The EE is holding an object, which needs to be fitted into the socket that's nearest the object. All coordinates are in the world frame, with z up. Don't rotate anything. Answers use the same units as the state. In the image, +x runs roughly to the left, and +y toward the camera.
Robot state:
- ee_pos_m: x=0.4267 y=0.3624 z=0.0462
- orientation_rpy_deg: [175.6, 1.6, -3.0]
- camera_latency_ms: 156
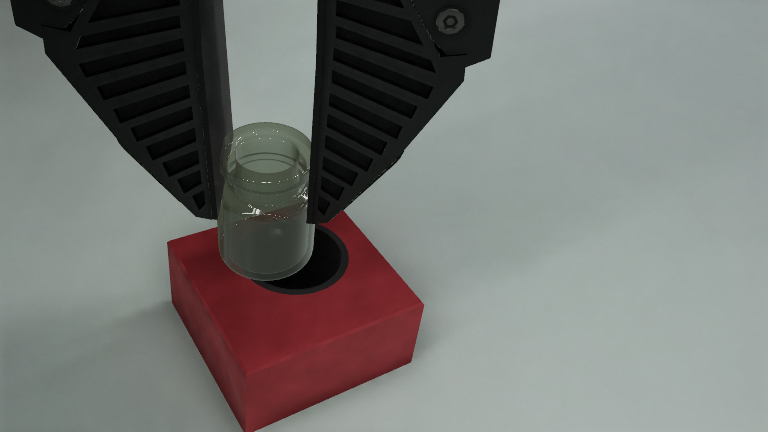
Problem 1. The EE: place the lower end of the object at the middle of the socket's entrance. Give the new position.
x=0.4201 y=0.3609 z=0.0422
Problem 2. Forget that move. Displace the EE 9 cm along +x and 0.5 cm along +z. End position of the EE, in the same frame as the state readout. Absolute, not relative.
x=0.5167 y=0.3624 z=0.0512
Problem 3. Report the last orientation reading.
[175.6, 1.6, -3.0]
